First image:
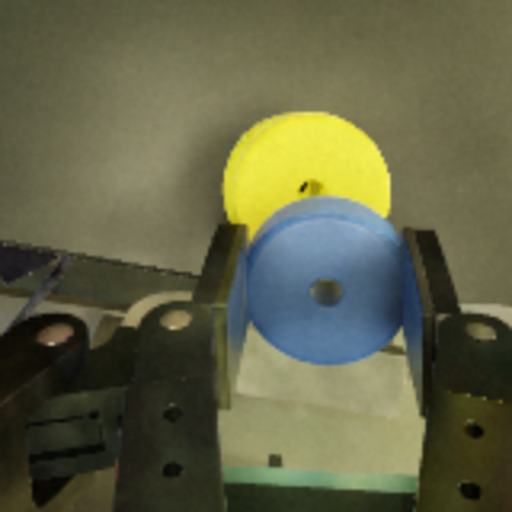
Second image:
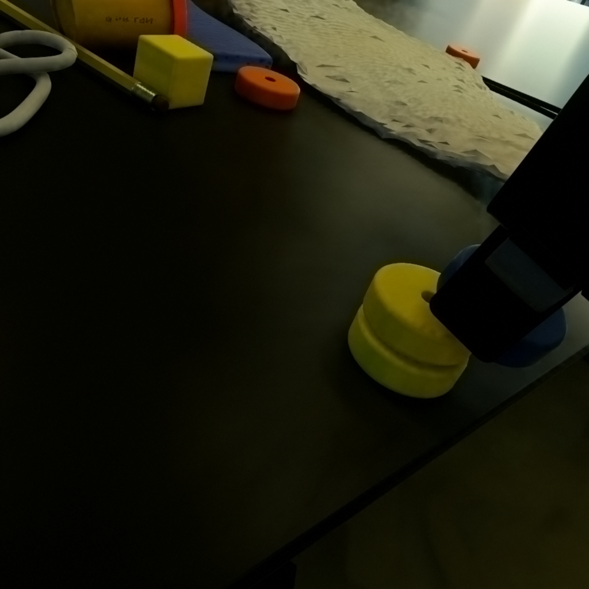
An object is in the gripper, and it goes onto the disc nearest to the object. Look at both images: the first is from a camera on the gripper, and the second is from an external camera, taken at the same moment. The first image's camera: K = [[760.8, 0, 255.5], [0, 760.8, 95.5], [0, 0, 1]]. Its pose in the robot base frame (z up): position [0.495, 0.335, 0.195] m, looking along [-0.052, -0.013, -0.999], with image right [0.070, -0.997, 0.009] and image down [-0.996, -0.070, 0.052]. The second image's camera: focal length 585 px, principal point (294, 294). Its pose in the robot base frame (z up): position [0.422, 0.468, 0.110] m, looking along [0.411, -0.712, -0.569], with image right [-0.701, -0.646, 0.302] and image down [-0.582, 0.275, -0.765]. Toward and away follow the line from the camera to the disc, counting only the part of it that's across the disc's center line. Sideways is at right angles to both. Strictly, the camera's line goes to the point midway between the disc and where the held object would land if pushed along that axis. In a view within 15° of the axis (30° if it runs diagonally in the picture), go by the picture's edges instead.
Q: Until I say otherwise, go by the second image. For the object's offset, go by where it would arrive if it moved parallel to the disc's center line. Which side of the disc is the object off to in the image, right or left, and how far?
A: Right, 16.3 mm
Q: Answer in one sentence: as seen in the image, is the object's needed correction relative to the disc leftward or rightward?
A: Its needed correction is leftward.
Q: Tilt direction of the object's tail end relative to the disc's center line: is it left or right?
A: right
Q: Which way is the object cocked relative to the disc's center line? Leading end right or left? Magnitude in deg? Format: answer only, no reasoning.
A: left, 11°
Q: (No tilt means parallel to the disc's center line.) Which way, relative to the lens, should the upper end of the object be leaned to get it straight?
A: Away from the lens
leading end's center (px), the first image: (326, 268)
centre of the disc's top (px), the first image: (312, 194)
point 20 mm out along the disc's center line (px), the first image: (321, 211)
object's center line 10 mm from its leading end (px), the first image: (326, 290)
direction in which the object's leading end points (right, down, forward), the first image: [0.09, -0.25, 0.96]
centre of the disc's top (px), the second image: (431, 298)
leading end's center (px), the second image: (489, 315)
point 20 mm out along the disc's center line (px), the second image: (463, 243)
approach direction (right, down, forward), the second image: [-0.30, 0.77, 0.57]
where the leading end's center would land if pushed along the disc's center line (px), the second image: (481, 326)
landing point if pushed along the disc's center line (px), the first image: (324, 263)
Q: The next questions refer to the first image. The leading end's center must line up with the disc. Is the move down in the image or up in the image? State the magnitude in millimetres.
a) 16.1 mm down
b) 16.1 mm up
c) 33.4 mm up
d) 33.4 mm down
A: b
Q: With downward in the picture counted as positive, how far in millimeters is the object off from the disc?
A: +16.1 mm
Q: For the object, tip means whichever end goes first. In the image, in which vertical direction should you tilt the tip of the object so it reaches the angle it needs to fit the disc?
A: Down
